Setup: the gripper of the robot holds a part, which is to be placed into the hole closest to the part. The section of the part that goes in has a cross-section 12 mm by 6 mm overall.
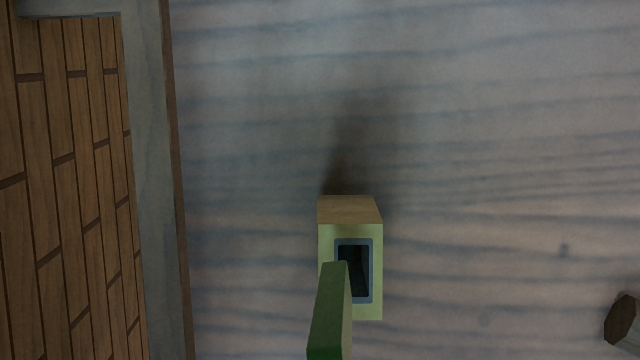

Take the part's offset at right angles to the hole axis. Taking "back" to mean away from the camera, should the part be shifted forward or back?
back

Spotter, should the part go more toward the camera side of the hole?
No

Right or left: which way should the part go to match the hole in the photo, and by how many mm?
Right, 4.4 mm

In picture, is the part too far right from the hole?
No

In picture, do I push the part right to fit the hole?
Yes

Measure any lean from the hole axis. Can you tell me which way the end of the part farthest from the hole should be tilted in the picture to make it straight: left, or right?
Right

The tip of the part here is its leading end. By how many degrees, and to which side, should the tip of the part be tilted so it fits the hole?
2.8° to the left

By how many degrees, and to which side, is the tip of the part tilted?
2.8° to the right

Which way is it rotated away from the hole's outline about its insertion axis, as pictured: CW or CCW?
CCW

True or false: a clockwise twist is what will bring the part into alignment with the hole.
True

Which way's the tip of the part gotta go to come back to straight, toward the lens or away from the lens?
Toward

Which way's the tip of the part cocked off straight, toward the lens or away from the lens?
Away

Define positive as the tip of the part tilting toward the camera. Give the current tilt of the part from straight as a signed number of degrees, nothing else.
-1.6
